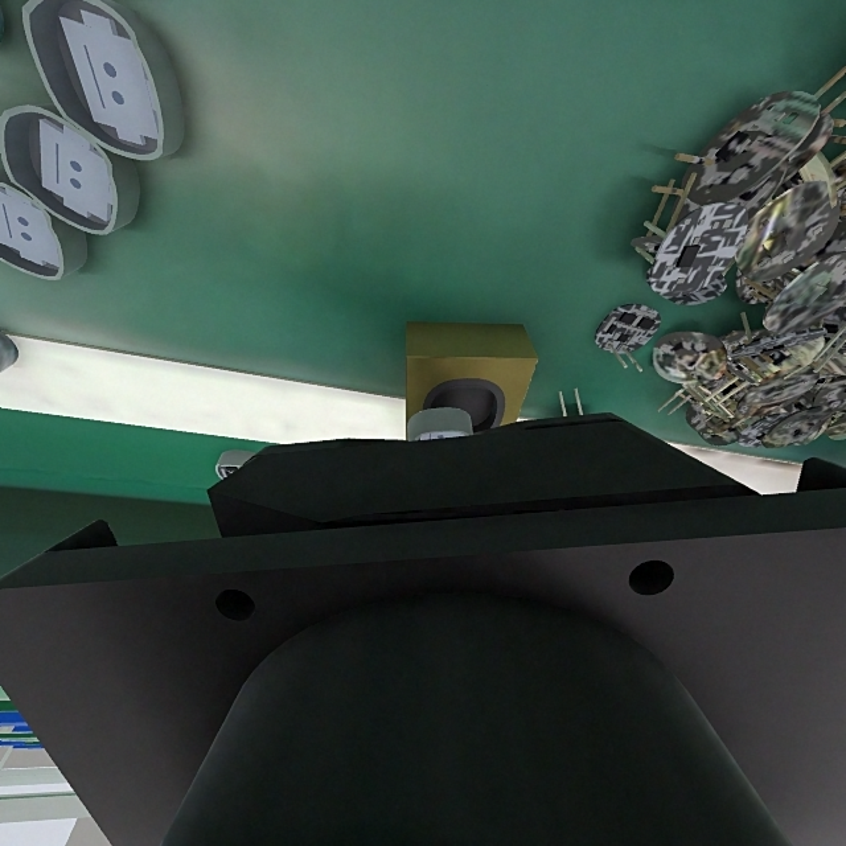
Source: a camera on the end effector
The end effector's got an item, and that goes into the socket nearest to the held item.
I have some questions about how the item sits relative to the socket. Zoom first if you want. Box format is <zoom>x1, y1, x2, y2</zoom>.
<zoom>340, 300, 530, 490</zoom>
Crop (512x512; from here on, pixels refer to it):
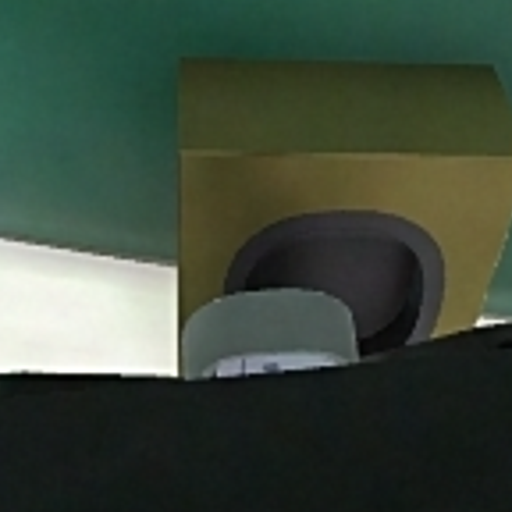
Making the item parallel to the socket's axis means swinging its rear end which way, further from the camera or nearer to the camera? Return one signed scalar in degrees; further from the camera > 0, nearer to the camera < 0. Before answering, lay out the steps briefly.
If it were straight, the item would be seen about 47° from end-on
It's seen about 64° from end-on
Its rear end leans 64 - 47 = 17° further from the camera, so its leading end points nearer to the camera
So: -17
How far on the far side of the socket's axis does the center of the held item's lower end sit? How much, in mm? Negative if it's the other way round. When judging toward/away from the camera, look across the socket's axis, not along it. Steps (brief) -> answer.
Leading end at (266, 335), socket at (331, 308)
Gap along the axis ≈ 9.7 mm
Pushed straight in, it lands at (262, 290)
Its miss has a component of 25.9 px nearer to the camera
Scale that way ≈ 4.49 px/mm
Offset = 25.9 / 4.49 = 5.8 mm
So: -5.8
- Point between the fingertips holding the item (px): (274, 411)
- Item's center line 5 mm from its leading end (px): (269, 365)
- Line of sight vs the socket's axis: 45°
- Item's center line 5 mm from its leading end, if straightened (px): (268, 360)
